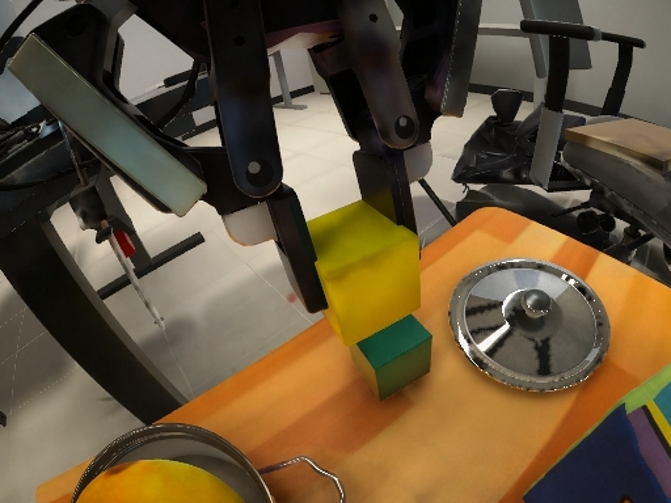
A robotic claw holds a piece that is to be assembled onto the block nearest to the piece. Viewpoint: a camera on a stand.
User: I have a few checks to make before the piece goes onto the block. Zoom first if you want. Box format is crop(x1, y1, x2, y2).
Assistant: crop(220, 210, 510, 500)
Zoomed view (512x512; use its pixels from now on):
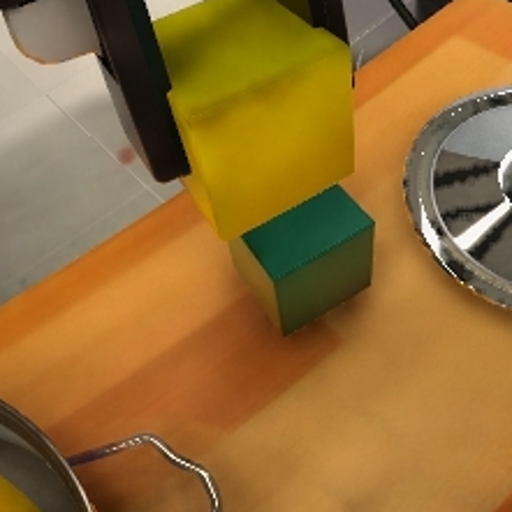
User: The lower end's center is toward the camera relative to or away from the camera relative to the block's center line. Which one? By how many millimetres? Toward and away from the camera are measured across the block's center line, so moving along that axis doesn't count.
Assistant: toward, 11 mm
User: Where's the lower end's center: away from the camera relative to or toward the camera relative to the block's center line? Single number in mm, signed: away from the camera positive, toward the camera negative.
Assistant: -11
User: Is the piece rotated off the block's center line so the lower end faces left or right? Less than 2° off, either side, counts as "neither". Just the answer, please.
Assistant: neither
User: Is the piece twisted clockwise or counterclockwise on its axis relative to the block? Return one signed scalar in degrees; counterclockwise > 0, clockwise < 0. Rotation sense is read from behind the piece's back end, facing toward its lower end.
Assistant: 0
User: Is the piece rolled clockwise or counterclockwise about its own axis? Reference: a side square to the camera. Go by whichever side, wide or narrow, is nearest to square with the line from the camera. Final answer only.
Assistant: counterclockwise
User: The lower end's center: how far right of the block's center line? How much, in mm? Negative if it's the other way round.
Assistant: -8
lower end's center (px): [251, 161]
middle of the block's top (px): [293, 212]
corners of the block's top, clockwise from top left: [214, 200], [310, 152], [378, 222], [273, 282]
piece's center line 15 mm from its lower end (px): [239, 102]
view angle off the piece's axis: 46°
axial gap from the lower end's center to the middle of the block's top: 32 mm
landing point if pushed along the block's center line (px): [266, 252]
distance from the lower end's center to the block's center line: 14 mm
